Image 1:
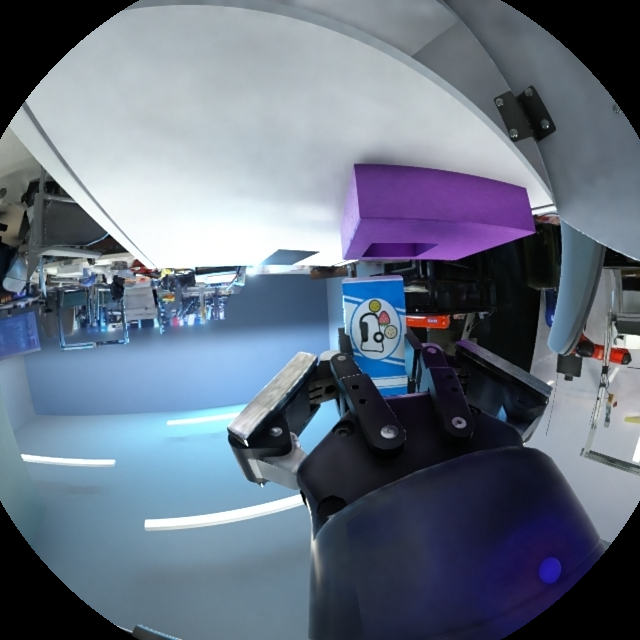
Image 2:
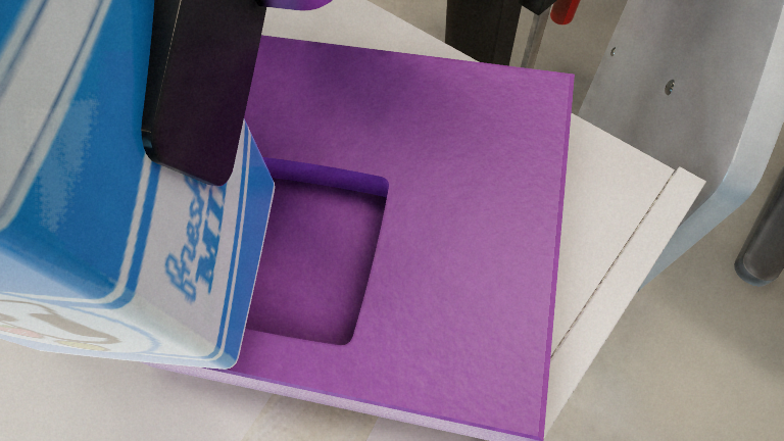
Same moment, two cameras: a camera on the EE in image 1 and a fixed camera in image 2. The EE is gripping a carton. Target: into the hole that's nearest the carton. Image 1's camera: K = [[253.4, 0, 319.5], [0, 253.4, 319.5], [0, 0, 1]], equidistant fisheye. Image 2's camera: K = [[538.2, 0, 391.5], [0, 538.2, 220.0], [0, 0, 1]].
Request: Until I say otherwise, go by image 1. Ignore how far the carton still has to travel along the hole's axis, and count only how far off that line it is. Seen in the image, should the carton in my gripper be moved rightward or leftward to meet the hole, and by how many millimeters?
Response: Rightward, 20 mm
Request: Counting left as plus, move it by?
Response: -20 mm
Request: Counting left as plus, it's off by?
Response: 20 mm
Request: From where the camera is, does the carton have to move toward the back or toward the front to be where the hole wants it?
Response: front
